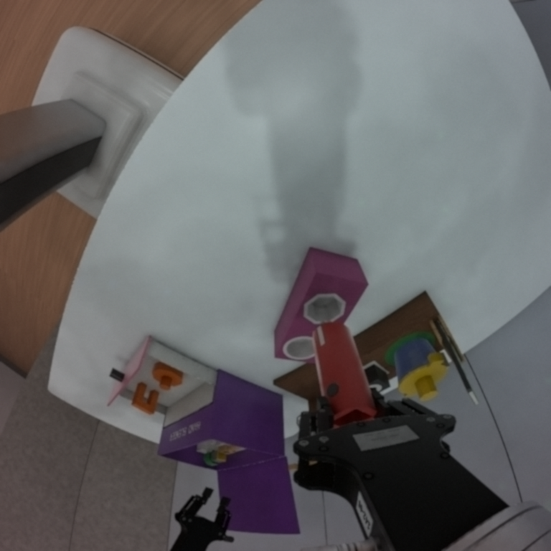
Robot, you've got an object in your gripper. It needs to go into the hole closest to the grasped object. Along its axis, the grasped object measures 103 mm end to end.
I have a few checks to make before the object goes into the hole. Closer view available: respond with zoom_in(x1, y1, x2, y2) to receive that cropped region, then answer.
zoom_in(220, 260, 430, 470)
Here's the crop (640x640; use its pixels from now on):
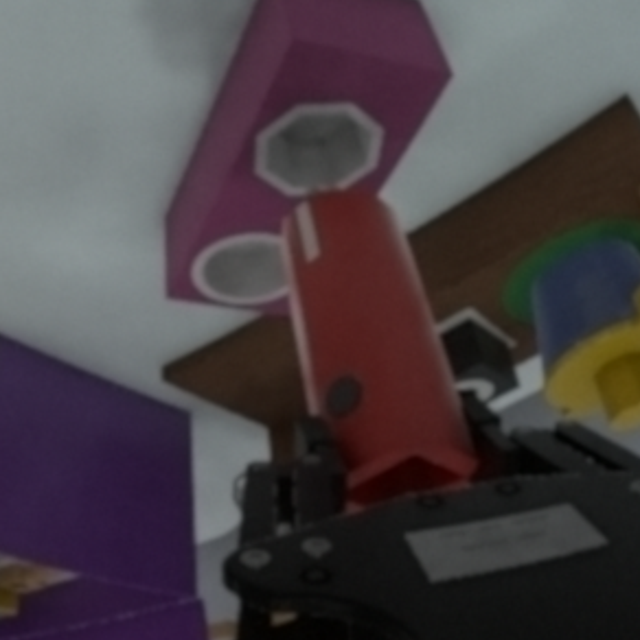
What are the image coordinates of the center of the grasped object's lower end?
(329, 198)
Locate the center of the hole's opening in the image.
(318, 151)
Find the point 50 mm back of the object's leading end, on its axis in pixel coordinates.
(361, 318)
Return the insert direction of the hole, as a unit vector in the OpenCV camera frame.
[-0.02, -0.61, 0.79]
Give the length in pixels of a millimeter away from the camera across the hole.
2.1
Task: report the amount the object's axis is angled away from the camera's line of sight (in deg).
43 deg
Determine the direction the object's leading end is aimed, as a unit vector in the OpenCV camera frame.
[-0.03, -0.52, 0.86]
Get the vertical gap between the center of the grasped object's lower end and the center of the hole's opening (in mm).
21.2 mm
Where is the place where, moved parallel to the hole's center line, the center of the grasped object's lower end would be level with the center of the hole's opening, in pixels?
(319, 151)
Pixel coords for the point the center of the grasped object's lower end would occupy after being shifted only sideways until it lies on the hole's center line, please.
(328, 198)
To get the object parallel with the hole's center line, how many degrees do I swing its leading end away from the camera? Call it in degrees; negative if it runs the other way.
-6
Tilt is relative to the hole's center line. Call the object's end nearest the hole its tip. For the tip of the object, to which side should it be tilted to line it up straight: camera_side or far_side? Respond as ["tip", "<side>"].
["tip", "camera_side"]
